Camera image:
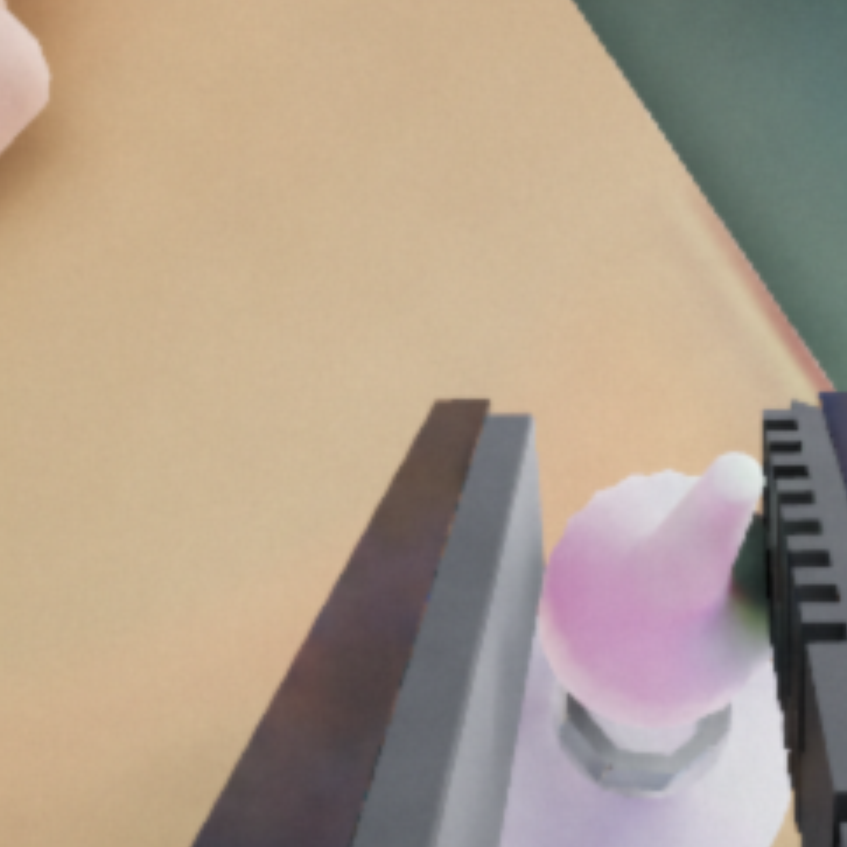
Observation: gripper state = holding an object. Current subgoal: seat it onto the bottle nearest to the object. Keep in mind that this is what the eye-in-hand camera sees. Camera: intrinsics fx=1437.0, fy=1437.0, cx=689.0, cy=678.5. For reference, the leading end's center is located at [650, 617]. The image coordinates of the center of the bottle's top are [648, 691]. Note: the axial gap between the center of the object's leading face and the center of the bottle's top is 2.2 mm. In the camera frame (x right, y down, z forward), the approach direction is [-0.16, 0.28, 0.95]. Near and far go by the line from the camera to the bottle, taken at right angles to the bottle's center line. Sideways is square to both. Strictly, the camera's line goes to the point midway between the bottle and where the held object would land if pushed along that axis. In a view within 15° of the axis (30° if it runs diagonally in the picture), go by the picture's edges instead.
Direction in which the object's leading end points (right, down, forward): [-0.14, 0.16, 0.98]
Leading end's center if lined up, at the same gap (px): [652, 682]
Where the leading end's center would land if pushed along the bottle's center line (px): [646, 627]
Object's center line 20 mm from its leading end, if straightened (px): [695, 510]
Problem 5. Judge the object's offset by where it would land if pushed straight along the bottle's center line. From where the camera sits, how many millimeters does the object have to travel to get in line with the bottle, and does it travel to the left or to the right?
2.1 mm, to the right
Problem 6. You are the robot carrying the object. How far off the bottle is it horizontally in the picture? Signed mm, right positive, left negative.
-2.1 mm
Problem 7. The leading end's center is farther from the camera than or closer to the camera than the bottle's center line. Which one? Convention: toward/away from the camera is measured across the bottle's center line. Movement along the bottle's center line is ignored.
Farther
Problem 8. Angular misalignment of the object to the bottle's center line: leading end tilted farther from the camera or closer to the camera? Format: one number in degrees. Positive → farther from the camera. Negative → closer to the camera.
7
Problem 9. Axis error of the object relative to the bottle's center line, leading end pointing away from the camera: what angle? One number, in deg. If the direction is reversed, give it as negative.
7
